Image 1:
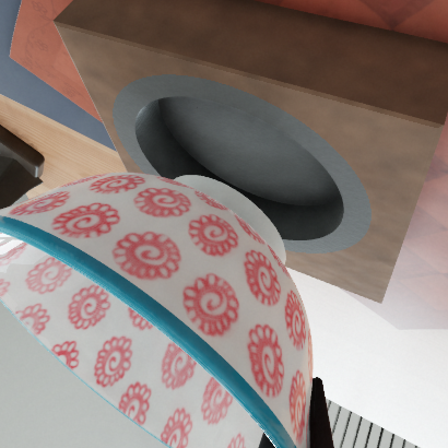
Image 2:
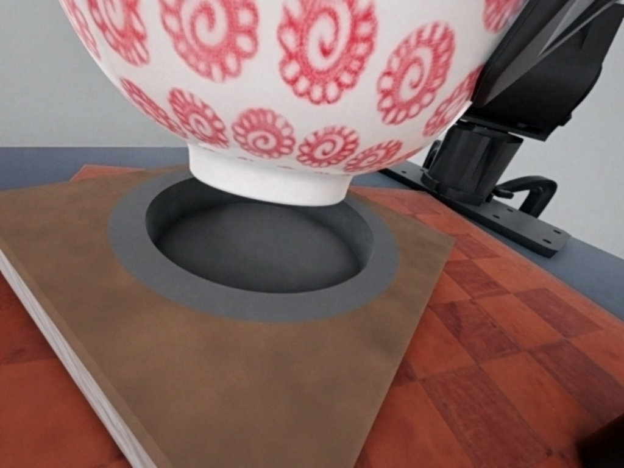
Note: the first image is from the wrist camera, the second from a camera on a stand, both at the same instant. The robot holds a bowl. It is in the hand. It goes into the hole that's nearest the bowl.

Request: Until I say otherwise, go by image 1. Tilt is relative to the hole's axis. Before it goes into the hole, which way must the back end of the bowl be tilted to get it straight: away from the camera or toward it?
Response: The back end must be tilted 6° away from the camera.
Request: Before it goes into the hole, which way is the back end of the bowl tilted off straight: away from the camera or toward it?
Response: The back end is tilted 6° toward the camera.
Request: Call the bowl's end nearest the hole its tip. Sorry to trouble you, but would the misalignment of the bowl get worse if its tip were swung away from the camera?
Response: Yes
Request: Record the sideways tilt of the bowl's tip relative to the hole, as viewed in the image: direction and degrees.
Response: Right, 9°
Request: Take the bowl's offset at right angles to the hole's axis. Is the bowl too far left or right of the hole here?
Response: right
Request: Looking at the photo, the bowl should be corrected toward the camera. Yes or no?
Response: Yes
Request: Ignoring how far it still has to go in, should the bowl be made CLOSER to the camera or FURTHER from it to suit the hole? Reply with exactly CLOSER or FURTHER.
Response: CLOSER
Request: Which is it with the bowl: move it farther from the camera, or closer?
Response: Move it closer to the camera, 5.1 mm.
